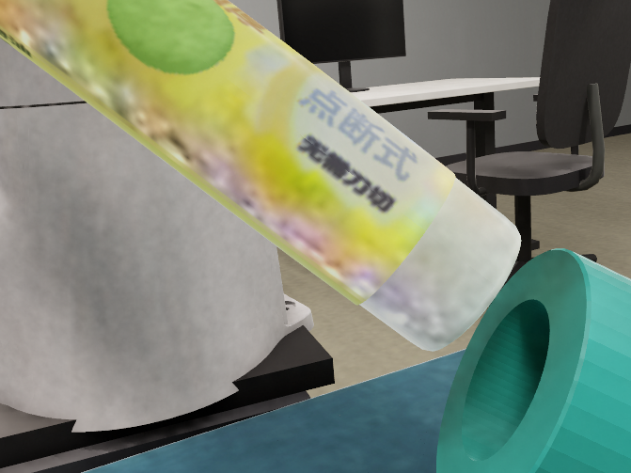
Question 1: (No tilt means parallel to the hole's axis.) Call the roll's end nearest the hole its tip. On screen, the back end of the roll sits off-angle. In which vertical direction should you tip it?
Down

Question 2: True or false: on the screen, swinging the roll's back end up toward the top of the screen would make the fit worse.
True

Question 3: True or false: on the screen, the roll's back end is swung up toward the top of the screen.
True

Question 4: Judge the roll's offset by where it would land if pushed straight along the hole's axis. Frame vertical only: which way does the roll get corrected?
Toward the bottom
